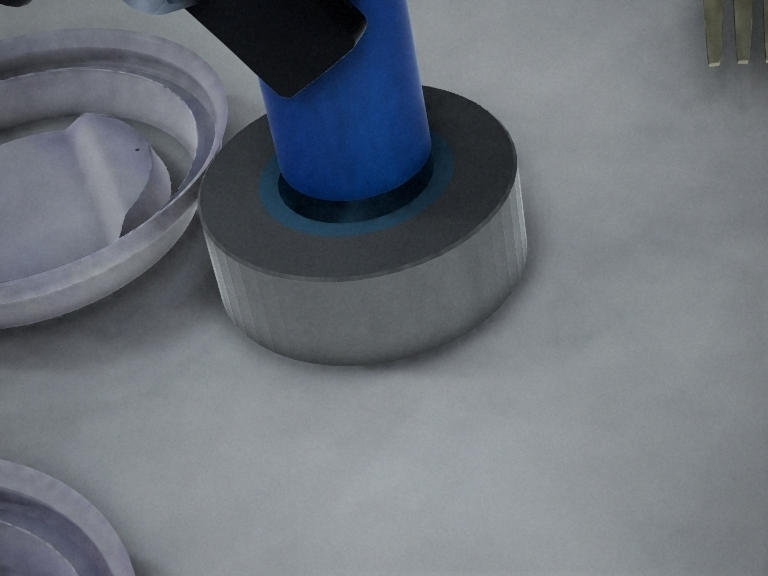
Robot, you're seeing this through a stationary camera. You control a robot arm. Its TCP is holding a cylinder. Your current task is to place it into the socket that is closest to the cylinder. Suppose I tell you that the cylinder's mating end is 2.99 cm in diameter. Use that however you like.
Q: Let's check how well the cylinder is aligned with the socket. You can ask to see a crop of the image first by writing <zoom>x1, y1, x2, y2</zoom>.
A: <zoom>230, 20, 490, 280</zoom>
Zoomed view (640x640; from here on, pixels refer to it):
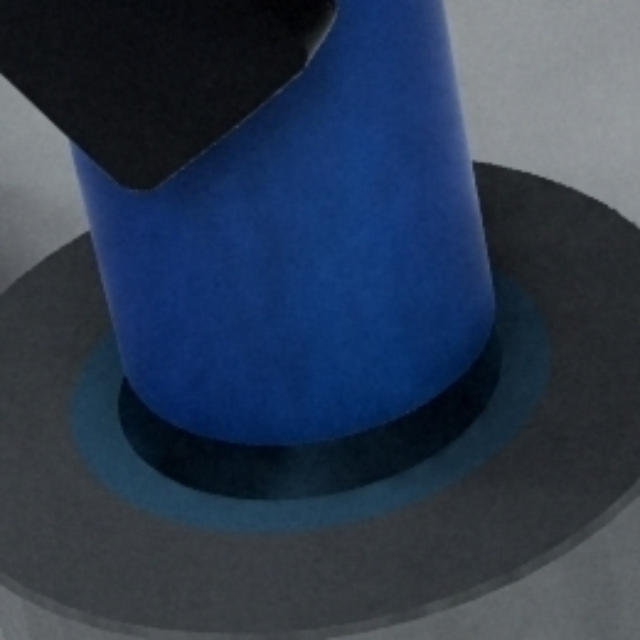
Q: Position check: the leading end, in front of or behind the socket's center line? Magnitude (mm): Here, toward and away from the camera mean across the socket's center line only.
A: 3.0 mm behind
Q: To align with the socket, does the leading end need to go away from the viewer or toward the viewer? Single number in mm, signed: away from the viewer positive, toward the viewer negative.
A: -3.0
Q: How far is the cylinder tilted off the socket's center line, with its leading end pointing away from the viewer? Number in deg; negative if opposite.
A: 0
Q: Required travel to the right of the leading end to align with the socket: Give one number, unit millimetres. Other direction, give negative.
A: -0.7
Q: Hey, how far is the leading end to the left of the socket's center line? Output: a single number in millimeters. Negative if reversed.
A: -0.7
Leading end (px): (309, 332)
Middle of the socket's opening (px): (309, 378)
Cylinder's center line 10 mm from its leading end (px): (288, 228)
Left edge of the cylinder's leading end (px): (123, 368)
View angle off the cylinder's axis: 55°
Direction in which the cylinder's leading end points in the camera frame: [0.15, 0.76, 0.64]
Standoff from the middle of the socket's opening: 2.2 mm
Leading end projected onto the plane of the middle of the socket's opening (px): (313, 354)
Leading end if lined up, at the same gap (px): (305, 355)
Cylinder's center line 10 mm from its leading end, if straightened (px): (289, 228)
